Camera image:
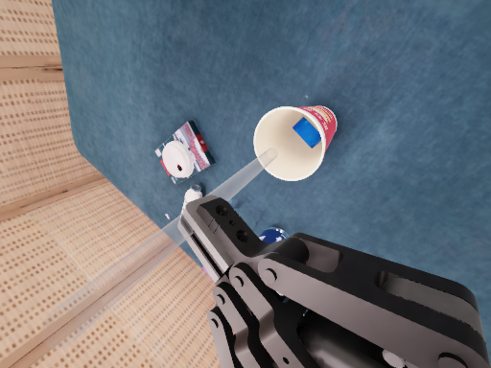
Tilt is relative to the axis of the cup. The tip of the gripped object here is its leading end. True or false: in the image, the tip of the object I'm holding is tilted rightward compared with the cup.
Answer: False

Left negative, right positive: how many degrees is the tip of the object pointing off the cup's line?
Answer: -6°
